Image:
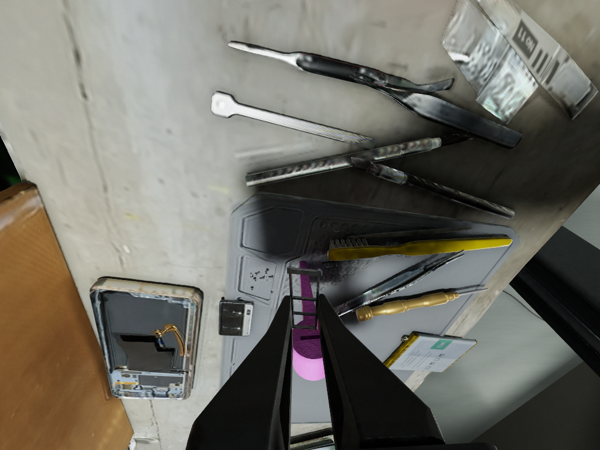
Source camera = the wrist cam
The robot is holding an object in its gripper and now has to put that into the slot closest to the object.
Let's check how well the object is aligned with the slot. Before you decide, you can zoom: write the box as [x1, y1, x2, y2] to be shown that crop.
[240, 230, 380, 370]
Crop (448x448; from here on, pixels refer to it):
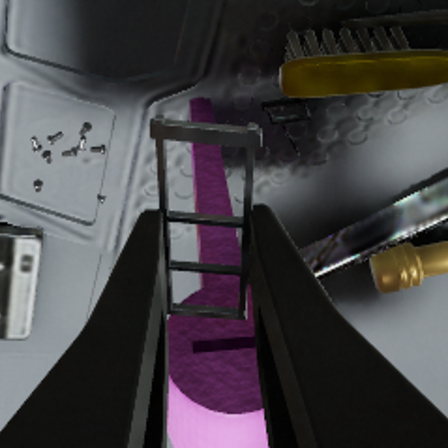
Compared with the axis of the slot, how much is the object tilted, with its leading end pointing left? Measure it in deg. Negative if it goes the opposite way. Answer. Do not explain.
0
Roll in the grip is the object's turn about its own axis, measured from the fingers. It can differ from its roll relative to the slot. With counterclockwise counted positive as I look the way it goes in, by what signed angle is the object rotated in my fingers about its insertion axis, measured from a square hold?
-11°
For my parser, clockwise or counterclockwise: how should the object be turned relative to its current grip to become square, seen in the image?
counterclockwise
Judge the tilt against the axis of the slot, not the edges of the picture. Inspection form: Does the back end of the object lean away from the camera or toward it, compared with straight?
The back end leans 5° away from the camera.
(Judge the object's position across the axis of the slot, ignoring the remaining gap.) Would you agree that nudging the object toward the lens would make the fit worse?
Yes
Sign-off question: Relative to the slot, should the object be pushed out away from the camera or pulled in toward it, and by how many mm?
Out away from the camera, 3.5 mm
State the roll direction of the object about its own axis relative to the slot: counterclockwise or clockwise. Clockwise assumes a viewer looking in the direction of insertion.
Clockwise
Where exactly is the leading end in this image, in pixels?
[205, 316]
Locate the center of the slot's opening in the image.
[233, 343]
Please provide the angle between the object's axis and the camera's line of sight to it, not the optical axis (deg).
39
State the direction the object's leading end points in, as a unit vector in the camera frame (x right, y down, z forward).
[0.01, 0.87, 0.50]
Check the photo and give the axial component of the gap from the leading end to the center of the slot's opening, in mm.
13.6
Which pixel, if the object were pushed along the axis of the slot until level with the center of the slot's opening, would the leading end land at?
[206, 361]
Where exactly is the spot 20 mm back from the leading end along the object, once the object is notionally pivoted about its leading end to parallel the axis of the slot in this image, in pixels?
[203, 240]
